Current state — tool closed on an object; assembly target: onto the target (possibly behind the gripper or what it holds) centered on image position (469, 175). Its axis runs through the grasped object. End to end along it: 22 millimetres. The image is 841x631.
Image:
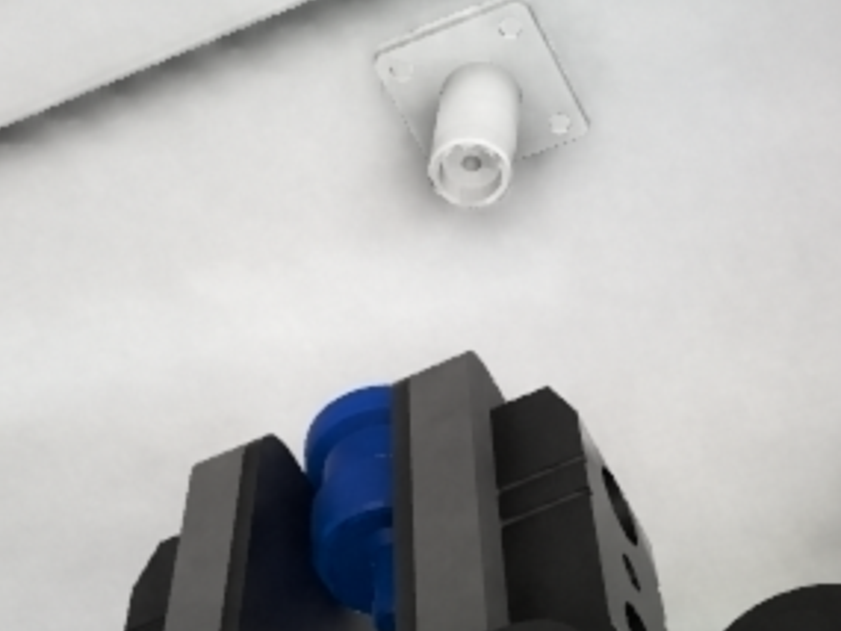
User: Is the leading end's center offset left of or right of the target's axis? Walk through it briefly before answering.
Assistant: Leading end at [386, 444], target at [469, 175]
Gap along the axis ≈ 37.5 mm
Pushed straight on, it lands at [426, 202]
Its miss has a component of 38.3 px left
Scale that way ≈ 10.04 px/mm
Offset = 38.3 / 10.04 = 3.8 mm
Answer: left

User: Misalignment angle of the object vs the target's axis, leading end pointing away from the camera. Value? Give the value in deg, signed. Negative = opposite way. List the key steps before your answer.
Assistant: Leading end at [386, 444]
10 mm back along its center line: [390, 523]
If it were straight, that would be at [373, 523]
The difference has a component of 2.0 px closer to the camera
At about 8.81 px/mm, that's 2.0 / 8.81 = 0.2 mm
Its rear end leans asin(0.2 / 10) = 1° that way, so its leading end points farther from the camera
Answer: 1

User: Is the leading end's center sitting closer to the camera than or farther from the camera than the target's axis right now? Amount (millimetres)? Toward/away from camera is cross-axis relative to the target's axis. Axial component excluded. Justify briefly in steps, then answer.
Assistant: Leading end at [386, 444], target at [469, 175]
Gap along the axis ≈ 37.5 mm
Pushed straight on, it lands at [426, 202]
Its miss has a component of 32.8 px farther from the camera
Scale that way ≈ 8.31 px/mm
Offset = 32.8 / 8.31 = 3.9 mm
Answer: farther, 3.9 mm

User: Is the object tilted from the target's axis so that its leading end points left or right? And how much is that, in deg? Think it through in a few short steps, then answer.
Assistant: Leading end at [386, 444]
10 mm back along its center line: [390, 523]
If it were straight, that would be at [373, 523]
The difference has a component of 17.2 px right
At about 12.15 px/mm, that's 17.2 / 12.15 = 1.4 mm
Its rear end leans asin(1.4 / 10) = 8° that way, so its leading end points left
Answer: left, 8 degrees
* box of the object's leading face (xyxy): [304, 380, 468, 506]
